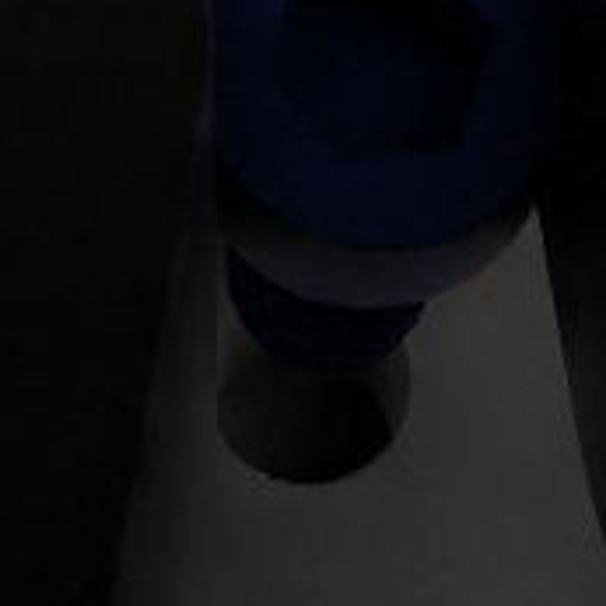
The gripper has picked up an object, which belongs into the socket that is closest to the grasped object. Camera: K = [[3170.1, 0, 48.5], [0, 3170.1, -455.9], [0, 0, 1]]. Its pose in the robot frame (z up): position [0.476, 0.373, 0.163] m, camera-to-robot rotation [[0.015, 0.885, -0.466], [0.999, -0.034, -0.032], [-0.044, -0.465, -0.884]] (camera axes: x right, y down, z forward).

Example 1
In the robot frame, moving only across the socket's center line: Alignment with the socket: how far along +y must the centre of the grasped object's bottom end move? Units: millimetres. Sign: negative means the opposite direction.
-0.6

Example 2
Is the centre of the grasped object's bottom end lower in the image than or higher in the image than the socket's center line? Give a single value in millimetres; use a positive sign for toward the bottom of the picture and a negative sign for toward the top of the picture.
-1.5

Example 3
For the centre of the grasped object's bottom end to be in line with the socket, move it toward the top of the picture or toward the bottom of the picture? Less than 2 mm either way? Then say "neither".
neither
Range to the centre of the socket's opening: 14.5 cm
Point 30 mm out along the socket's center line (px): (328, 181)
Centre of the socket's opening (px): (305, 377)

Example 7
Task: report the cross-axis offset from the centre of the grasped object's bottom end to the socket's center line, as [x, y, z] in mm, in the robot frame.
[1.5, -0.6, 0.0]
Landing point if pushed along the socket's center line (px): (316, 344)
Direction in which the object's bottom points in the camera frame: [0.02, 0.46, 0.89]

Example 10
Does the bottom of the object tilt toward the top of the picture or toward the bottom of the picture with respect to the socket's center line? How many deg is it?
Up, 0.7 degrees

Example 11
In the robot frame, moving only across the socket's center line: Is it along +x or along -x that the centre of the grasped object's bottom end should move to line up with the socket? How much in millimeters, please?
+x, 1.5 mm
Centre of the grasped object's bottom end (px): (325, 270)

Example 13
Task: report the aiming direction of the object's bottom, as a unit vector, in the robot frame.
[-0.01, -0.03, -1.00]
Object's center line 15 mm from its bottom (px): (351, 166)

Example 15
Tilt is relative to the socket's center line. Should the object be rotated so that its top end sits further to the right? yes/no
no

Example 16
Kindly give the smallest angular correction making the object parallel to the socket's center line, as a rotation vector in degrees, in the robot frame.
[2, -1, 0]
